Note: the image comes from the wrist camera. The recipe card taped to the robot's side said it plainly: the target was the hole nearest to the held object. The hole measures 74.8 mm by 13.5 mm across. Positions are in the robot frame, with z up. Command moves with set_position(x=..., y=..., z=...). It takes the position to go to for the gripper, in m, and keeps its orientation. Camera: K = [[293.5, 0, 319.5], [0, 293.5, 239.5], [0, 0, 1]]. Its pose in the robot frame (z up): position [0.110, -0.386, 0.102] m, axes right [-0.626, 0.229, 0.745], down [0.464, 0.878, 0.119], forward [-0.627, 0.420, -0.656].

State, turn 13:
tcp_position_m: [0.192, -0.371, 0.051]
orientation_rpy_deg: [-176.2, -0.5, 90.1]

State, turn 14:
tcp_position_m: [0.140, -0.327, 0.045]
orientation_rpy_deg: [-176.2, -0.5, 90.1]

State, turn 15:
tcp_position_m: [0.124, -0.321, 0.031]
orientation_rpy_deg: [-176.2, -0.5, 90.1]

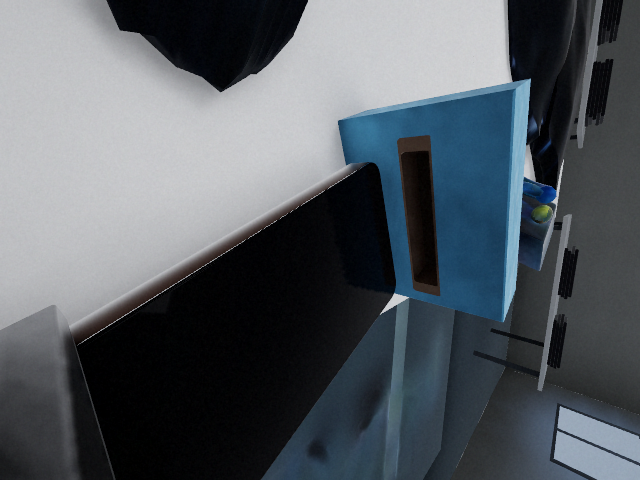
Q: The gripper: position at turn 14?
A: [0.140, -0.327, 0.045]
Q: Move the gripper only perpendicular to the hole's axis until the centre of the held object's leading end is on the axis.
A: set_position(x=0.124, y=-0.317, z=0.045)
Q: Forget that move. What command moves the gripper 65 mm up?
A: set_position(x=0.124, y=-0.321, z=0.096)
